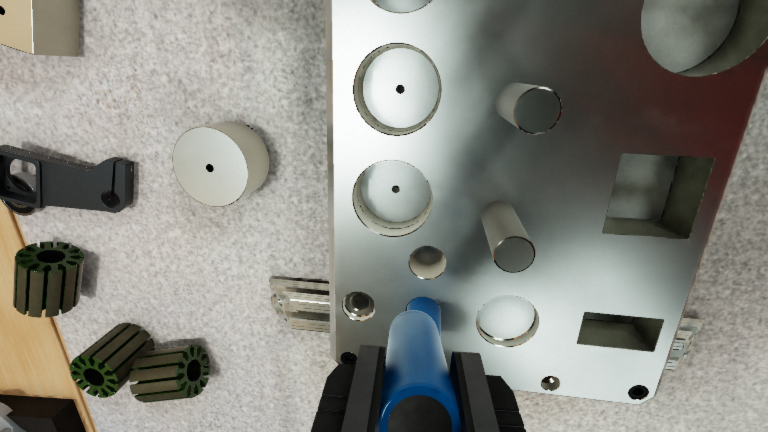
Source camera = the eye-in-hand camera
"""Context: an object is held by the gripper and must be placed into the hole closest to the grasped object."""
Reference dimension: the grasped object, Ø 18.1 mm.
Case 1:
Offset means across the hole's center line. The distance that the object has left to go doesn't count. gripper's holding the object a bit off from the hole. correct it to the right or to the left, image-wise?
to the right
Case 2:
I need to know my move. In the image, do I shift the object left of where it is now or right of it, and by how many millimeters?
Right of it, 3.3 mm
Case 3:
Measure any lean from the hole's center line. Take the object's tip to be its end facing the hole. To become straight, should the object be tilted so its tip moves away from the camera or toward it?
It should be tilted so its tip moves toward the camera.
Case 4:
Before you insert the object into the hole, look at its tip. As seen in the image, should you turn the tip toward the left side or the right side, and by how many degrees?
The right side, 3 degrees
